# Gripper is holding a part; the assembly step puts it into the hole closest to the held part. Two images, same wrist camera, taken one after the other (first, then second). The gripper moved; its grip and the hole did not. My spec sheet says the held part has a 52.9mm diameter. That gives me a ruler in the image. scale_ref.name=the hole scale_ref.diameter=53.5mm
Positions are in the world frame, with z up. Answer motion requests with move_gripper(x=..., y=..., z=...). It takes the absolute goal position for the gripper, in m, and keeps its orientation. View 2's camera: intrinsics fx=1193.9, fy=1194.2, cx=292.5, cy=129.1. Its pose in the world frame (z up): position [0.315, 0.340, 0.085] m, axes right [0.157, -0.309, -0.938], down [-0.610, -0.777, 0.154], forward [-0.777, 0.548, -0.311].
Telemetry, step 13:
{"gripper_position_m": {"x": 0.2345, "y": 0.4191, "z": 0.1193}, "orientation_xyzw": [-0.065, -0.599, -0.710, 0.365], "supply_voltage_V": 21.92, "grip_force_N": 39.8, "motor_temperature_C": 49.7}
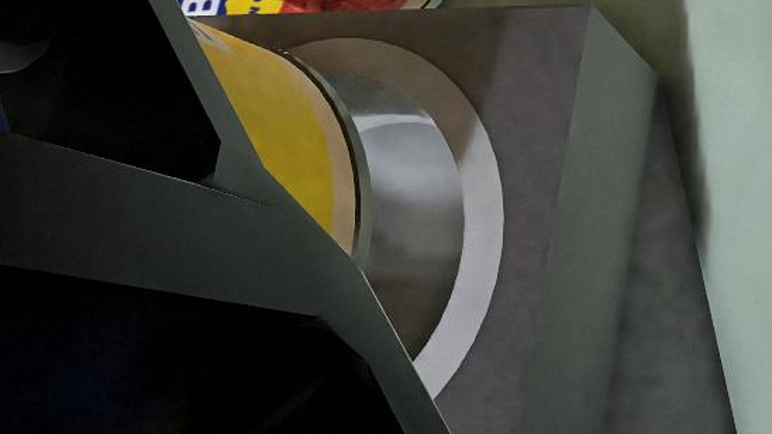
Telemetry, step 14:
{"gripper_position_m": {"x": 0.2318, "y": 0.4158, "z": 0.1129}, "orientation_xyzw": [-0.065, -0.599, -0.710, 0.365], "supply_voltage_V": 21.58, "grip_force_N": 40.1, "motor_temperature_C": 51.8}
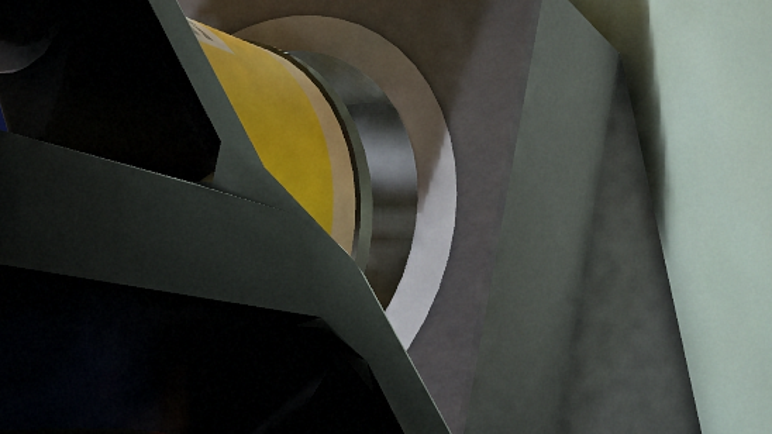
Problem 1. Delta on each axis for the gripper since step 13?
{"x": -0.0027, "y": -0.0033, "z": -0.0064}
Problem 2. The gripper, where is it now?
{"x": 0.2318, "y": 0.4158, "z": 0.1129}
